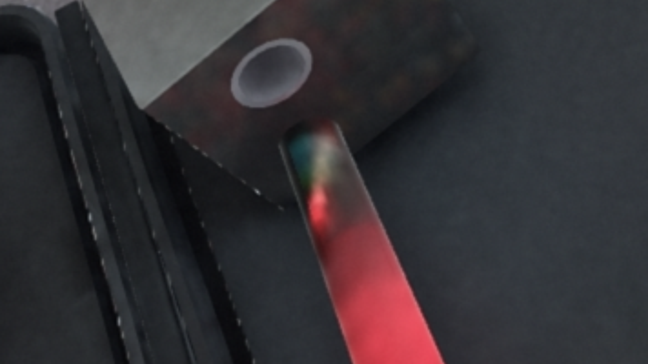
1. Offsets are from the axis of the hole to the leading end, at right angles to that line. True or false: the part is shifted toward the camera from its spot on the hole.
False
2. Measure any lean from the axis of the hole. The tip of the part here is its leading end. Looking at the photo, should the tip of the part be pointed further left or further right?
It should be pointed further left.
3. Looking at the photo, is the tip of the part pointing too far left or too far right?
It's pointing too far right.
